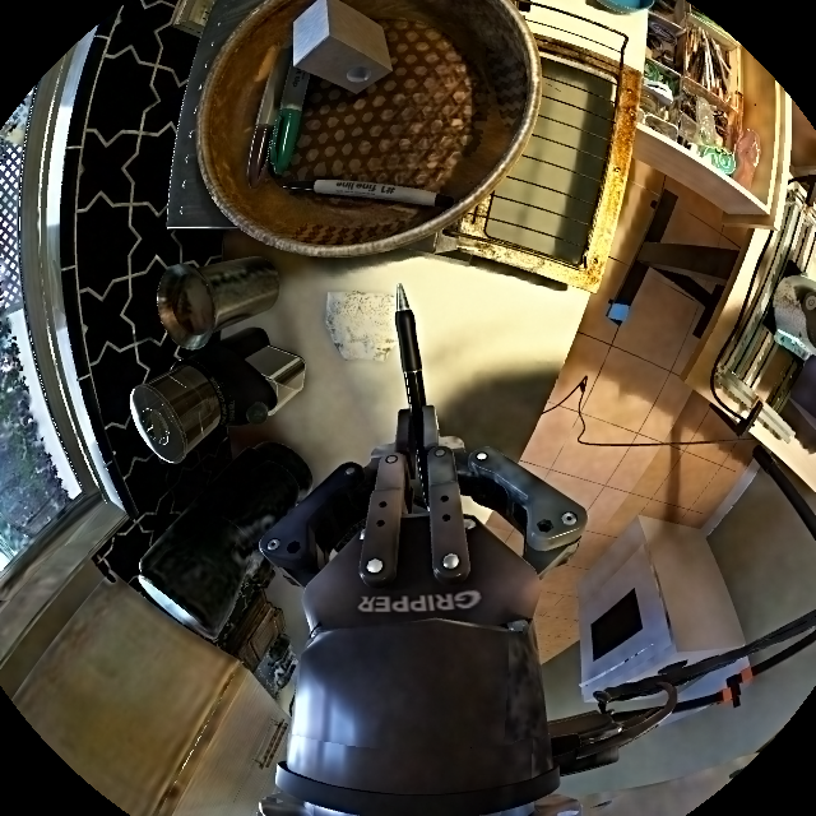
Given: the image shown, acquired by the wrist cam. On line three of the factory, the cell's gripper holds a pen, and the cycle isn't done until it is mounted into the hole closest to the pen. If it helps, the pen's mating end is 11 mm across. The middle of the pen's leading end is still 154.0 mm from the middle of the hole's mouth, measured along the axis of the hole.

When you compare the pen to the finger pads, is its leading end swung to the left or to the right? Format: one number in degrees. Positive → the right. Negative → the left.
0.2
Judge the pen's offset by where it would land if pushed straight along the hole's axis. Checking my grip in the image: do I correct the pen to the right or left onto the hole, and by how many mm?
Left, 4.6 mm
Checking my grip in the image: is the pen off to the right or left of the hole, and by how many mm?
Right, 4.6 mm
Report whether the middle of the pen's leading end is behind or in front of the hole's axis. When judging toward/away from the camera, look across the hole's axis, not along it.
behind
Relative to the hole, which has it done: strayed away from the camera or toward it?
away
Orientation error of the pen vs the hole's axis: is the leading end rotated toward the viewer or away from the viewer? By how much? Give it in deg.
toward, 4.7°
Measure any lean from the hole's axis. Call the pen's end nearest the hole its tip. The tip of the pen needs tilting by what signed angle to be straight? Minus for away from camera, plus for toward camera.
-4.7°
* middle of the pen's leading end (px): [399, 283]
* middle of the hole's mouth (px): [358, 74]
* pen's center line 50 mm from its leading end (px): [413, 373]
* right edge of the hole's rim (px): [371, 72]
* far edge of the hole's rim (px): [360, 81]
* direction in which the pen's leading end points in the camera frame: [-0.15, -0.95, -0.26]
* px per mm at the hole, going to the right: 1.5
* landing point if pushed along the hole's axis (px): [366, 76]
